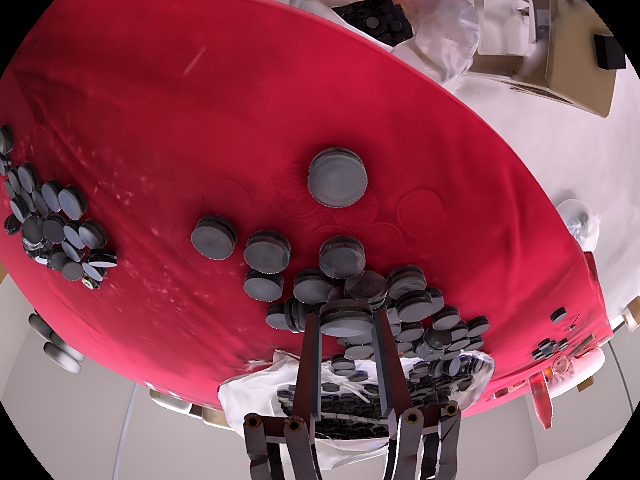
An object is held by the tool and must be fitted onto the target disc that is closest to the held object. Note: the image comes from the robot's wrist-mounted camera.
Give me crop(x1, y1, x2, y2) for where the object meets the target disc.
crop(270, 220, 400, 350)
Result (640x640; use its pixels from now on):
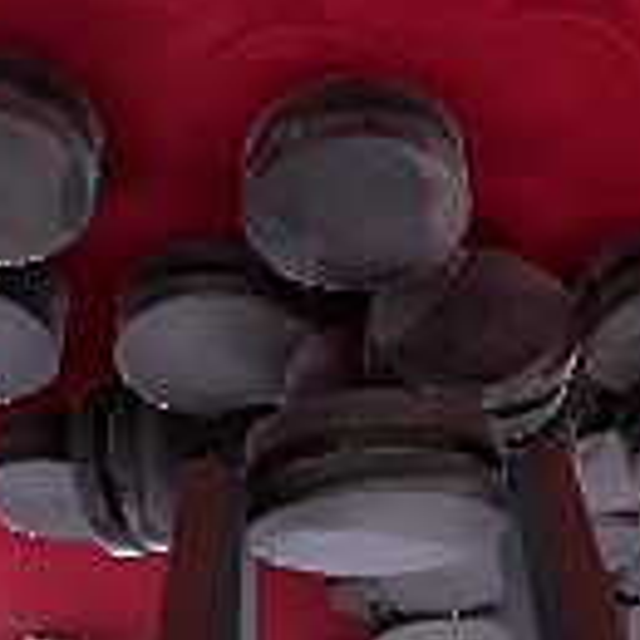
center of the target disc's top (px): [357, 218]
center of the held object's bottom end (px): [373, 443]
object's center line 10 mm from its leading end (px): [376, 515]
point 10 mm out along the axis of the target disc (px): [359, 270]
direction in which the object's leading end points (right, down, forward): [0.00, -0.77, 0.64]
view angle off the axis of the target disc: 47°
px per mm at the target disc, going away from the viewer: 4.7
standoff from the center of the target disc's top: 35.3 mm
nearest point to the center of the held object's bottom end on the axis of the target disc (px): [367, 422]
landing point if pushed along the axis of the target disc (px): [362, 240]

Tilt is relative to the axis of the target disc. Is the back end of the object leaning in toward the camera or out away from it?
away

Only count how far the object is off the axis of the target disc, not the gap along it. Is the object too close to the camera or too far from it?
Too far
